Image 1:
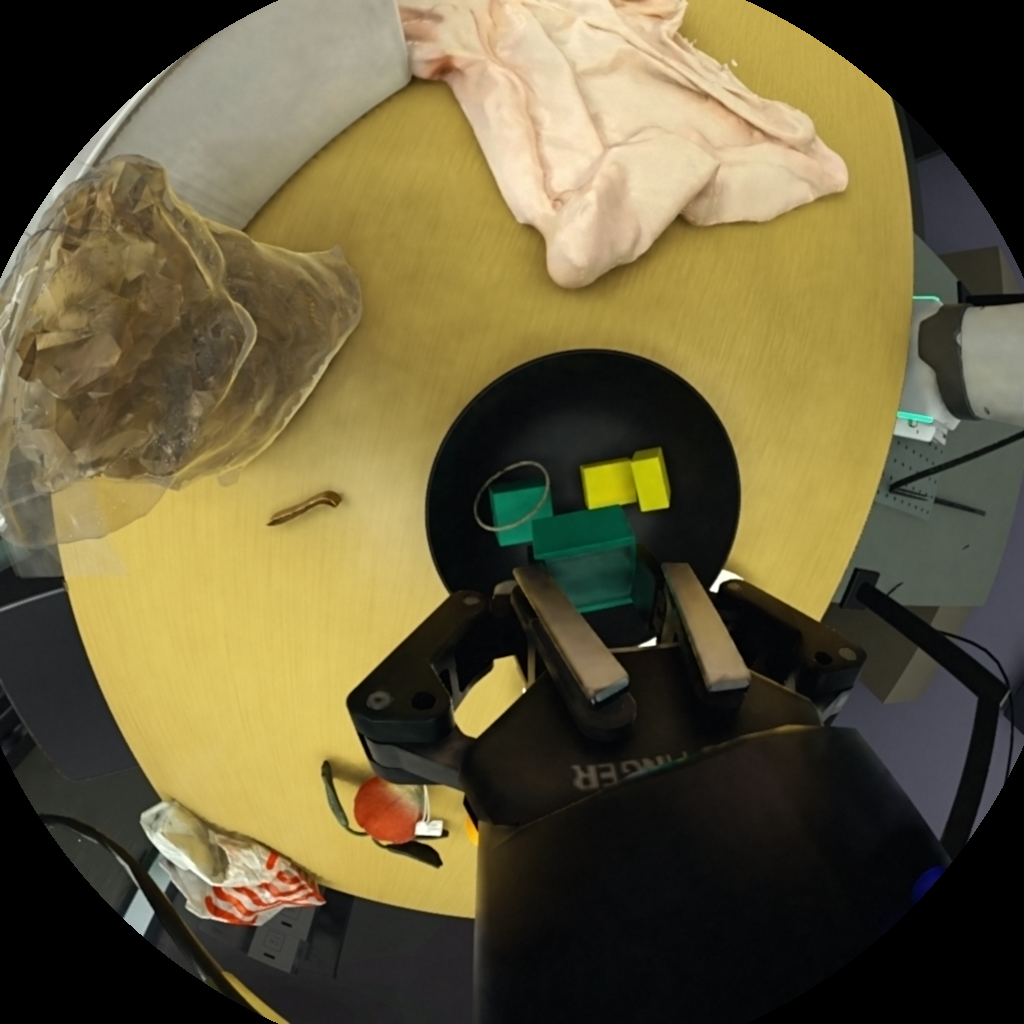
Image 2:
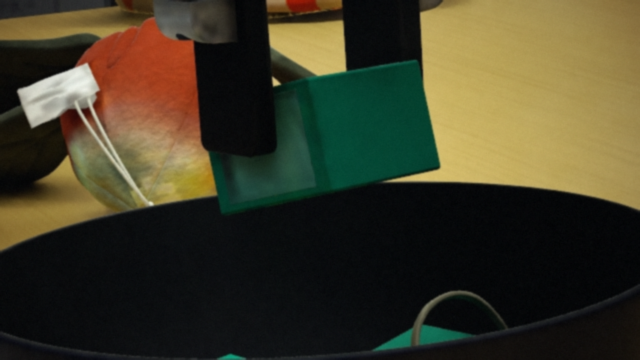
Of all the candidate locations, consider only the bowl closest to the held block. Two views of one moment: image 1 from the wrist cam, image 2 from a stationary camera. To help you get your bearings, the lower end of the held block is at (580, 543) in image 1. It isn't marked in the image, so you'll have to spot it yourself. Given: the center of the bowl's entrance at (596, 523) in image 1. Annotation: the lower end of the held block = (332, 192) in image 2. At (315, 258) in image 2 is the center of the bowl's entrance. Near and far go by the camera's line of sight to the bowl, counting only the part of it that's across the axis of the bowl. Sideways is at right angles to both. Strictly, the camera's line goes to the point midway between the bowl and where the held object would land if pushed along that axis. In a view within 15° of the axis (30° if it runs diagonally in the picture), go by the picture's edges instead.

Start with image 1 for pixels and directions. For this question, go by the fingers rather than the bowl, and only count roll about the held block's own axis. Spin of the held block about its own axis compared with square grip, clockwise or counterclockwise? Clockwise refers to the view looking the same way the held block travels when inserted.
counterclockwise
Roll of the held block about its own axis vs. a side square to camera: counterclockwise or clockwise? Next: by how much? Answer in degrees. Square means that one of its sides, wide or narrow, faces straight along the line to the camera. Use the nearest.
5° clockwise
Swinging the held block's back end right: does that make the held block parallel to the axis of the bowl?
yes
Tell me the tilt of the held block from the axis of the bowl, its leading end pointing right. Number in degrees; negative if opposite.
8
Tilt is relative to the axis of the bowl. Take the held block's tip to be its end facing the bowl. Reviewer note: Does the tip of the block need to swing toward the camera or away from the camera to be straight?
The tip needs to swing 12° away from the camera.
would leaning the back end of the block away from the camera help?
no
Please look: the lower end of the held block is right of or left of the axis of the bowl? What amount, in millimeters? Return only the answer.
11 mm left
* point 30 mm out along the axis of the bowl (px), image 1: (610, 545)
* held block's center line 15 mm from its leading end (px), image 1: (585, 563)
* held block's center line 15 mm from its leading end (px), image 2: (318, 130)
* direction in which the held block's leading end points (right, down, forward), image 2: [0.21, 0.98, 0.00]
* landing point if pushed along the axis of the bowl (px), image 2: (335, 247)
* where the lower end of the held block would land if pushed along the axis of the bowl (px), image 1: (575, 533)
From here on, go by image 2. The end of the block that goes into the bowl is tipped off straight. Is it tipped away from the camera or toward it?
toward
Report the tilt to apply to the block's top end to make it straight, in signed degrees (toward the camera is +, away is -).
+12°
